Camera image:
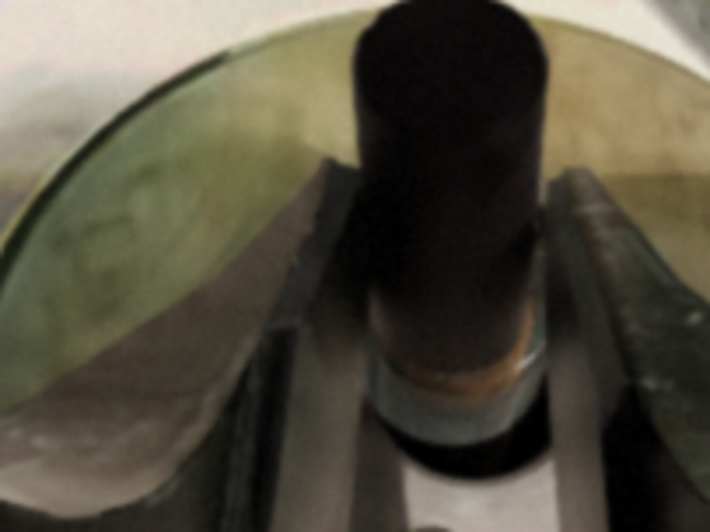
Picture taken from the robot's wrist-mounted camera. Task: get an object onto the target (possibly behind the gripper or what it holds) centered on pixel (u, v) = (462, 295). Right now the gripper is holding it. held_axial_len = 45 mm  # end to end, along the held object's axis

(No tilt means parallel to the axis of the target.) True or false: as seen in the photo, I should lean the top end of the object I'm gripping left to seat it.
False
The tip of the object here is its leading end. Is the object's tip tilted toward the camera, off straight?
Yes.
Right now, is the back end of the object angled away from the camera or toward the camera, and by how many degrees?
Away from the camera, 2 degrees
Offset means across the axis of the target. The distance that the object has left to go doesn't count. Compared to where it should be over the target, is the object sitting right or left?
left
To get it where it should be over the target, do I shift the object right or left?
right
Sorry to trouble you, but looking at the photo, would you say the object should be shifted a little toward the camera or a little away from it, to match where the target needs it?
away
